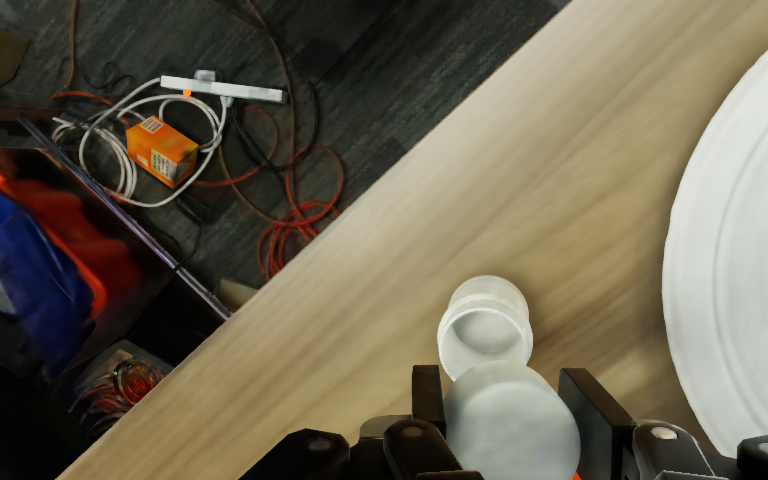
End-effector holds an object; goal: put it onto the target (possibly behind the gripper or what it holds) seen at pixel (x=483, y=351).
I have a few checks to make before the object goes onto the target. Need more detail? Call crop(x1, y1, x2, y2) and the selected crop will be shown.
crop(350, 240, 590, 480)
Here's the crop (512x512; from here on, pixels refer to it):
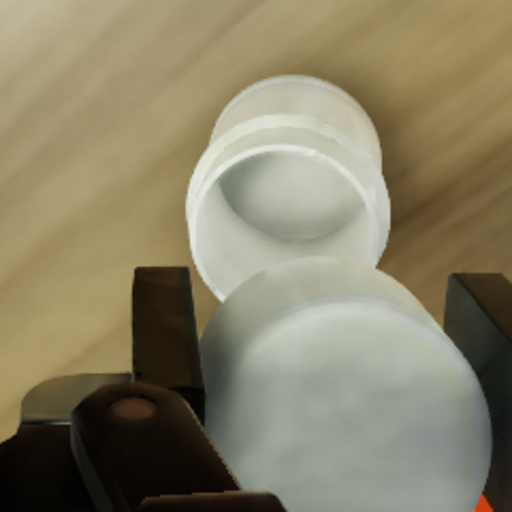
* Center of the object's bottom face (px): (319, 382)
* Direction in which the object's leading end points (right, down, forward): [0.01, -0.05, 1.00]
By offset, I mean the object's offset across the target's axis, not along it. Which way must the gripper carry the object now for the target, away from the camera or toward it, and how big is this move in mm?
Toward the camera, 6.0 mm.
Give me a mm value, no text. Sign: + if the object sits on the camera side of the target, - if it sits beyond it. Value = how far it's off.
-6.0
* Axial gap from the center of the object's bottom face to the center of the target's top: 37.4 mm
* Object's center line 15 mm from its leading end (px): (343, 429)
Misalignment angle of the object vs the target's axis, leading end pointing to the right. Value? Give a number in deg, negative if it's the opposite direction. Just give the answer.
-11
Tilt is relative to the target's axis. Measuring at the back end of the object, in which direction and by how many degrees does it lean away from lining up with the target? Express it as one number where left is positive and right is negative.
-11°
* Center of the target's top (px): (283, 237)
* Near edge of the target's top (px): (289, 144)
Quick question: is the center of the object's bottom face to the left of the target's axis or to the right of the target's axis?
Right
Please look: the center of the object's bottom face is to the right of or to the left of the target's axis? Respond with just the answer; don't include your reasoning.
Right
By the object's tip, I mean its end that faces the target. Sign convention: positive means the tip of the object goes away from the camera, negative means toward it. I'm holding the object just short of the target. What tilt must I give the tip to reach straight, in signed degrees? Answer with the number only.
-6
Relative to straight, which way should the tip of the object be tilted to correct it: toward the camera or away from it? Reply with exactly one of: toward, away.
toward
